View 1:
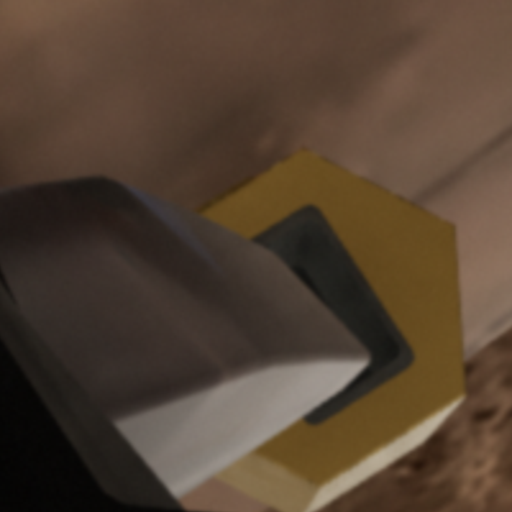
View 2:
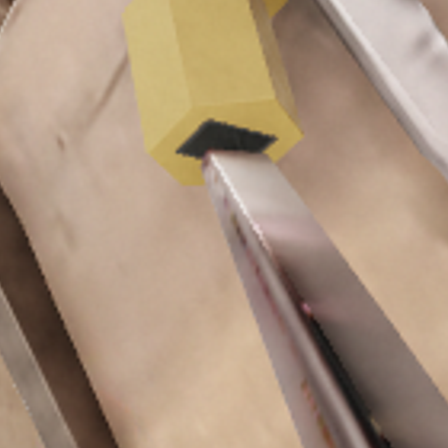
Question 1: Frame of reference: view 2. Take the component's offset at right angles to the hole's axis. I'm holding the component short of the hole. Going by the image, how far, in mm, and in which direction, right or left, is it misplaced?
0.6 mm, right

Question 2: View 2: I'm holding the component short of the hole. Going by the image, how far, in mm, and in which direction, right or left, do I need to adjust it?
0.6 mm, left

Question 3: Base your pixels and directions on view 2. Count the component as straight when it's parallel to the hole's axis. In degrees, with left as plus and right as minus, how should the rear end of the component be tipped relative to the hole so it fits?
+10°

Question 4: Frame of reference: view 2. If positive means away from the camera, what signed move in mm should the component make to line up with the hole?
+1.8 mm

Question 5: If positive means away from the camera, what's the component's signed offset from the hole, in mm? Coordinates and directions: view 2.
-1.8 mm

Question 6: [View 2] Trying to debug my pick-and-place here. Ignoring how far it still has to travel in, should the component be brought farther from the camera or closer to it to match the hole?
Farther

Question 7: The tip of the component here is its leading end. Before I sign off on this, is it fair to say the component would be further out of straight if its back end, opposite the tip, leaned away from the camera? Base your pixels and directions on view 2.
No

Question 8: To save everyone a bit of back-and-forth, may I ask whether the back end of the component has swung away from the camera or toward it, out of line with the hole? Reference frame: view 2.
Toward

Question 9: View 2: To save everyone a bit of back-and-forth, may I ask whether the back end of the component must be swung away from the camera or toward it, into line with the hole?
Away

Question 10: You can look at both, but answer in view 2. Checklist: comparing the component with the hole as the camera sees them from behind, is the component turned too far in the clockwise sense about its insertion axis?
No

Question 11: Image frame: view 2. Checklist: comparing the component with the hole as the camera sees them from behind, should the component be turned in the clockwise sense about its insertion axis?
Yes
